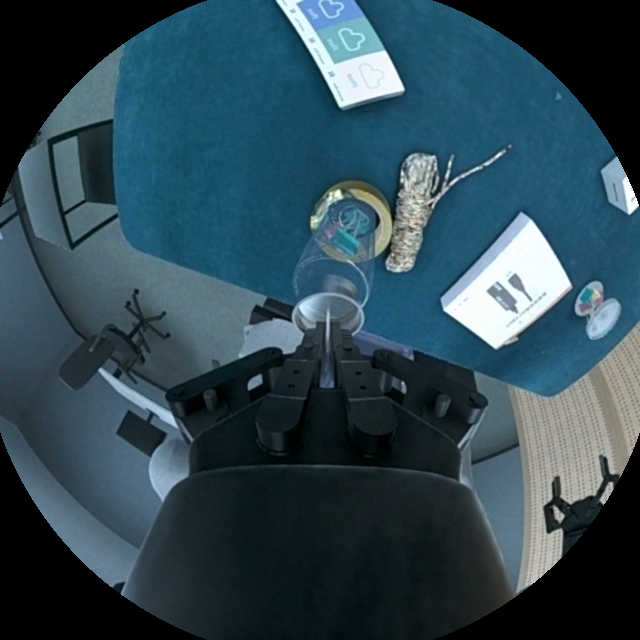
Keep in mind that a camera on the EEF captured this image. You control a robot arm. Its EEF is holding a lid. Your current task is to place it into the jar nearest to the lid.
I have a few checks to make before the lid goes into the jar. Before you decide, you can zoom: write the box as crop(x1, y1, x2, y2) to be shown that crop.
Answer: crop(290, 220, 440, 370)
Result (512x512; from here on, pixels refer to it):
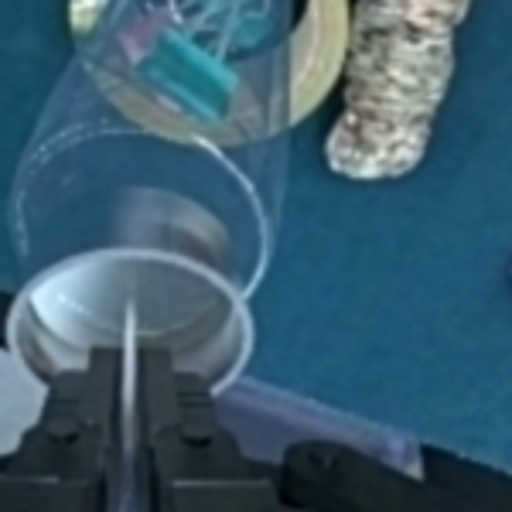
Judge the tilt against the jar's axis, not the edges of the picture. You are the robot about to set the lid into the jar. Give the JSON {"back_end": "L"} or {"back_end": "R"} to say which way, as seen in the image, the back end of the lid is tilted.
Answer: {"back_end": "R"}
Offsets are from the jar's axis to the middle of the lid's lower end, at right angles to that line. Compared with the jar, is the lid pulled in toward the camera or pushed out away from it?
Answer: Pushed out
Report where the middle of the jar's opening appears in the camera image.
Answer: (137, 238)
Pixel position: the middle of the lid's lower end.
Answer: (131, 270)
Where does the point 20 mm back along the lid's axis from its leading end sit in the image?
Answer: (130, 336)
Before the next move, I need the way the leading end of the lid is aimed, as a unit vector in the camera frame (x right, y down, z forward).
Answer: [0.04, -0.74, 0.67]
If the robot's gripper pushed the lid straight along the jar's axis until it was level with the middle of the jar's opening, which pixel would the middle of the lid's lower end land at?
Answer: (135, 253)
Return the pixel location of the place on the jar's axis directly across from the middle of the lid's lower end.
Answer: (132, 255)
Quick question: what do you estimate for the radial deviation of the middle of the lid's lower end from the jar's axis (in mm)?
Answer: 4
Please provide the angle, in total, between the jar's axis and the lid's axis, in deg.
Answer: 10.5
